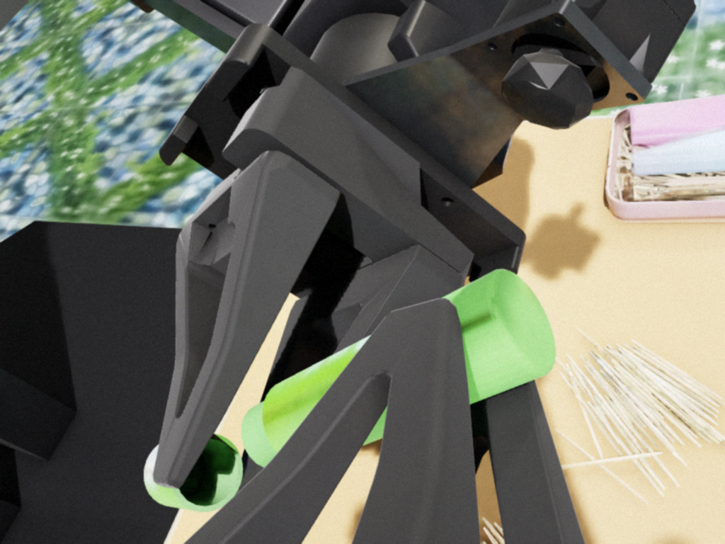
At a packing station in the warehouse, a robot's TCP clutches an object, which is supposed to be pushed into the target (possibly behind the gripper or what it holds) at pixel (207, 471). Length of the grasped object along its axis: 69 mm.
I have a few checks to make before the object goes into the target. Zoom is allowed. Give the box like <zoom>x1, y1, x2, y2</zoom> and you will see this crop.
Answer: <zoom>120, 320, 330, 530</zoom>
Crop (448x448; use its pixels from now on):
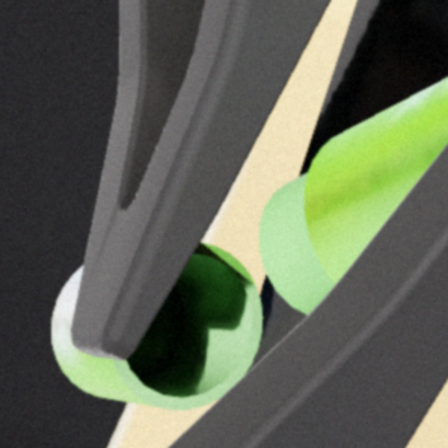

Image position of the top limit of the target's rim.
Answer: (190, 253)

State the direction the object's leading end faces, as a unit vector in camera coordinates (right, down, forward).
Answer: [-0.71, 0.43, 0.56]

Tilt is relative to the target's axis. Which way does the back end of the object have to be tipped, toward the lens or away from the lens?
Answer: Toward the lens

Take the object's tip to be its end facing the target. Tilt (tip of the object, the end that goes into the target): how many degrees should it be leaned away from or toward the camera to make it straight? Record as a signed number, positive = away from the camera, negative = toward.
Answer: 13°

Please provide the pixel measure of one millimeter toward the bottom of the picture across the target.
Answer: 8.9

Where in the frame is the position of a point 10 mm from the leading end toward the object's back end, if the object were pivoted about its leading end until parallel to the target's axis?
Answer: (359, 243)

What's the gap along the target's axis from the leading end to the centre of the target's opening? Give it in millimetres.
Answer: 25.6 mm

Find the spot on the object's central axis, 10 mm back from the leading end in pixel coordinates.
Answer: (376, 219)

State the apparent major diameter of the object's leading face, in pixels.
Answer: 140 px

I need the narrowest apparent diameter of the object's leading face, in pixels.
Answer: 106 px

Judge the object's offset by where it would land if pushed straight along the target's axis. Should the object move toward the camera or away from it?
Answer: toward

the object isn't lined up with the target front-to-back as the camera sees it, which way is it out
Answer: back, away from the camera

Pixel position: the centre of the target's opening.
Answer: (187, 324)

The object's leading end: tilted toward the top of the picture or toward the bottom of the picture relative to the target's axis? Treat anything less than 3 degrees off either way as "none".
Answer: Down

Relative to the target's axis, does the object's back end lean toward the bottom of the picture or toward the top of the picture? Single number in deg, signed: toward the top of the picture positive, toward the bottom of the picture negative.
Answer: 14

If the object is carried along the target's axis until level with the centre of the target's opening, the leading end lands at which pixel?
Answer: (223, 255)

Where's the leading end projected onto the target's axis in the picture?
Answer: (277, 326)

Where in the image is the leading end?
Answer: (315, 247)
